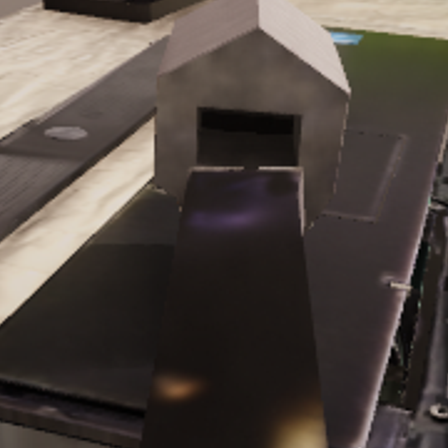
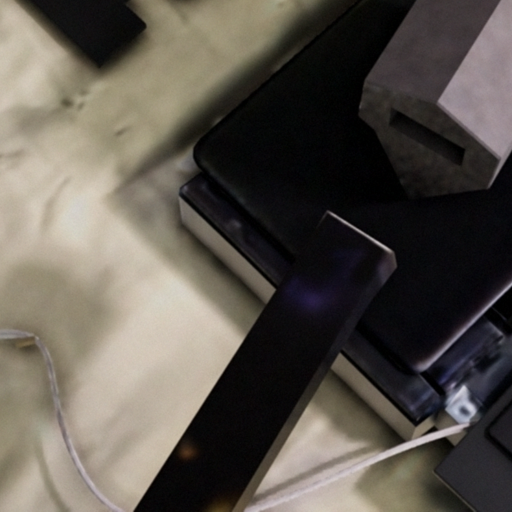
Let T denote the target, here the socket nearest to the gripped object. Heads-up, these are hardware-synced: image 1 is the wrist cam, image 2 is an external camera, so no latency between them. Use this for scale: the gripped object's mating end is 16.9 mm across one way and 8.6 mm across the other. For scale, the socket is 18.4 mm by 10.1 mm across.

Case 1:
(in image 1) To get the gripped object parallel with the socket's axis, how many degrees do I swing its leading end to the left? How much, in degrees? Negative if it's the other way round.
1
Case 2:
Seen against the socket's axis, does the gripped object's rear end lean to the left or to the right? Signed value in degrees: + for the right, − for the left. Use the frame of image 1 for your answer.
-1
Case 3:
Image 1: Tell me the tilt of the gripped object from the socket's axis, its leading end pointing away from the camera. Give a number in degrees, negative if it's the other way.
-1
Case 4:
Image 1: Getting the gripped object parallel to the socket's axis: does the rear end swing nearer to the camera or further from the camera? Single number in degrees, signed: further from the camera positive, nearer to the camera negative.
-1
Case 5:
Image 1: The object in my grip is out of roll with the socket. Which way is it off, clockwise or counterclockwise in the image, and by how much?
Counterclockwise, by 7°.
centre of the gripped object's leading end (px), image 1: (247, 194)
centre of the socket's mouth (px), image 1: (248, 140)
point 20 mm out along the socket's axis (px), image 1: (248, 181)
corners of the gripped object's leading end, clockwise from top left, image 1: (189, 168), (304, 164), (304, 218), (192, 222)
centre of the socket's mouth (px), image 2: (426, 137)
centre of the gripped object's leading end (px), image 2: (363, 236)
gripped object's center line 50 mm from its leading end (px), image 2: (232, 444)
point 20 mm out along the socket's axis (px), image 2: (379, 213)
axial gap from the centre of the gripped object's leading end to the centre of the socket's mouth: 26.1 mm
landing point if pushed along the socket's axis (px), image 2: (425, 136)
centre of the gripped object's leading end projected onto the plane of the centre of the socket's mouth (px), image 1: (247, 138)
